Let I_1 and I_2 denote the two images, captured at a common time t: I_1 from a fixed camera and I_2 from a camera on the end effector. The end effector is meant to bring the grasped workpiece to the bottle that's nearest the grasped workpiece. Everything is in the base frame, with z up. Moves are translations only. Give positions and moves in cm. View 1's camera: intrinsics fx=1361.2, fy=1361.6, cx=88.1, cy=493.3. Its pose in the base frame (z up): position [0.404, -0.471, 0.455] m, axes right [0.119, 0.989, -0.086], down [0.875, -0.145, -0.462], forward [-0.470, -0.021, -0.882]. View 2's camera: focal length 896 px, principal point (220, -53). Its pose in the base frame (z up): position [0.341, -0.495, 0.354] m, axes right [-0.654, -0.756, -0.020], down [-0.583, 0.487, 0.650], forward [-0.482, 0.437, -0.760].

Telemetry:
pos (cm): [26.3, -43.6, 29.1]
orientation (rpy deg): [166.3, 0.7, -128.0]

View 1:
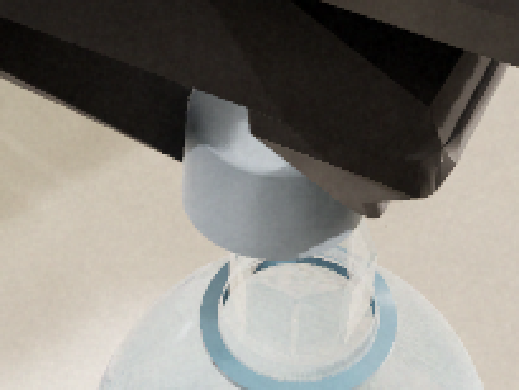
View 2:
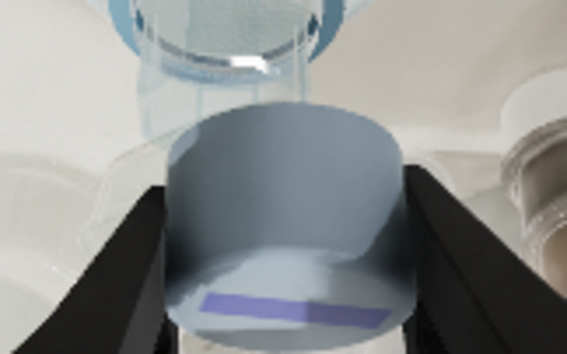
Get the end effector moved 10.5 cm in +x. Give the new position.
[36.8, -43.6, 29.1]
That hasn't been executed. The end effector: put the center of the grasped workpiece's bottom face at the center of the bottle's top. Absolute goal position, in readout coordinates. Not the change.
[27.0, -43.2, 28.6]
